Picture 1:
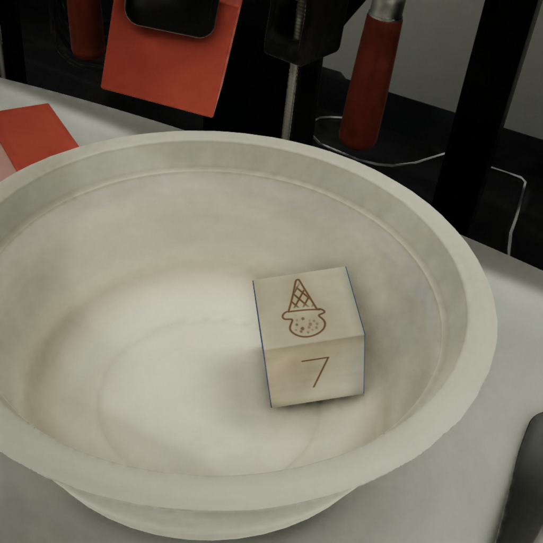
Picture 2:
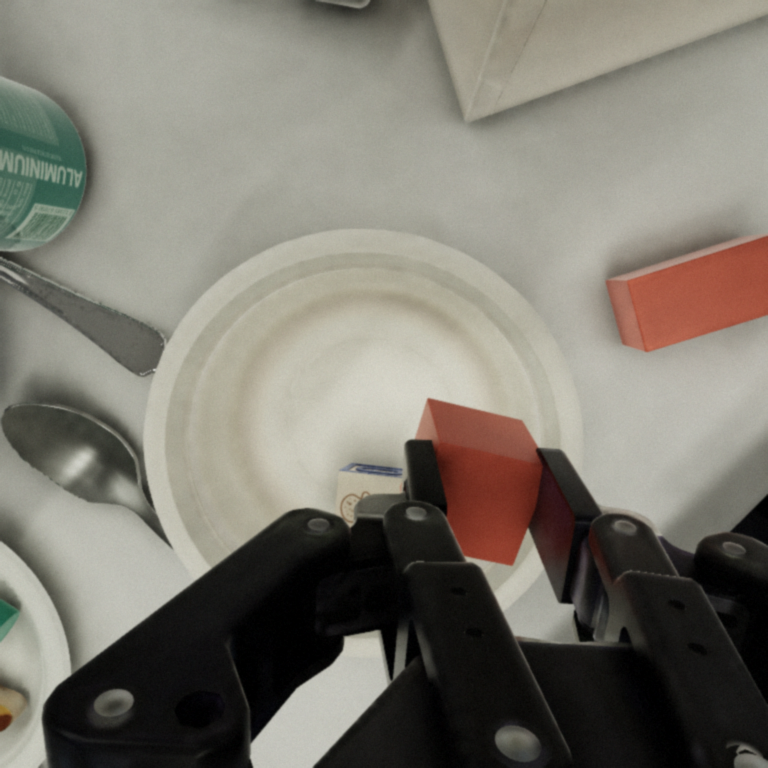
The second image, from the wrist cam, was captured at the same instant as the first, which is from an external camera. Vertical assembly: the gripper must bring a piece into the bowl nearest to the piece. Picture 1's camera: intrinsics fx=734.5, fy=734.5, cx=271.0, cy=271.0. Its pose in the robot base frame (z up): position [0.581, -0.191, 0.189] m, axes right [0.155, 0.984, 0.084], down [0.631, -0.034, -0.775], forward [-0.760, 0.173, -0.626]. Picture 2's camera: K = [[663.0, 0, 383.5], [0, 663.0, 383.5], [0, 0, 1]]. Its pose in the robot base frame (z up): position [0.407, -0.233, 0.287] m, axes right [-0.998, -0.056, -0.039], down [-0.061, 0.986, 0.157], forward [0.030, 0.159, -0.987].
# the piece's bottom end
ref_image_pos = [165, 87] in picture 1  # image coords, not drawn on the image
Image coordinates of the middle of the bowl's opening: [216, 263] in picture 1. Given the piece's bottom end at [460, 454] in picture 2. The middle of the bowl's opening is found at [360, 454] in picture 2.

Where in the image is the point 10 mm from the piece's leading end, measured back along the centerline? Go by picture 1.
[172, 52]

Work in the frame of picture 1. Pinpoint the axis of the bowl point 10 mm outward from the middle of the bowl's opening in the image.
[217, 235]

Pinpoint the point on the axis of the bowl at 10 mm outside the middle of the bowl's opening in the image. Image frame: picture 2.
[358, 462]

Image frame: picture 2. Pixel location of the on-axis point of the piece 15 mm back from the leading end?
[468, 479]

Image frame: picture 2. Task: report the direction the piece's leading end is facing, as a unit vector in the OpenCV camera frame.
[-0.05, -0.35, 0.93]

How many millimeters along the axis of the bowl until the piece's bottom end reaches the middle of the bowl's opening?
38.1 mm

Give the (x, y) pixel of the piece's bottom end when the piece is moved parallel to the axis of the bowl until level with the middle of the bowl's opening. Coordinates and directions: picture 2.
[452, 425]

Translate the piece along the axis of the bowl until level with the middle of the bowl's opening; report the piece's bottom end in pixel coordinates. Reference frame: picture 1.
[166, 202]

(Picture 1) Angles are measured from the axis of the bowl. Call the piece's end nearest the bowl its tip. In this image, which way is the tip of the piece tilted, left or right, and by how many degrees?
Left, 11 degrees

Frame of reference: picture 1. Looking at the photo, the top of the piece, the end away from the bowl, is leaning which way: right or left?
right

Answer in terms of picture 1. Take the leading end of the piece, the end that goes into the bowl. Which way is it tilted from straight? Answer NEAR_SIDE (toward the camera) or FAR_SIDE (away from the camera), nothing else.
NEAR_SIDE

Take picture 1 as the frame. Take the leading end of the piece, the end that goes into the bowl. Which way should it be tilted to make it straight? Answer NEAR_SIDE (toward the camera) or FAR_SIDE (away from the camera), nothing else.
FAR_SIDE

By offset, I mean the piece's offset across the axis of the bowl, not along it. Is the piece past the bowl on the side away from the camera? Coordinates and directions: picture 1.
Yes

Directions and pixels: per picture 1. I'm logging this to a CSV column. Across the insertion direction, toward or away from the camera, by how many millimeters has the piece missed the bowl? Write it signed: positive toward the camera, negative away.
-30.1

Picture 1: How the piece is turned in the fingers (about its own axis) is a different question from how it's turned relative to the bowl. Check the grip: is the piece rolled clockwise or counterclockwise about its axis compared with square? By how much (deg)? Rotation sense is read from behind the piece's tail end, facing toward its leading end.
11° clockwise
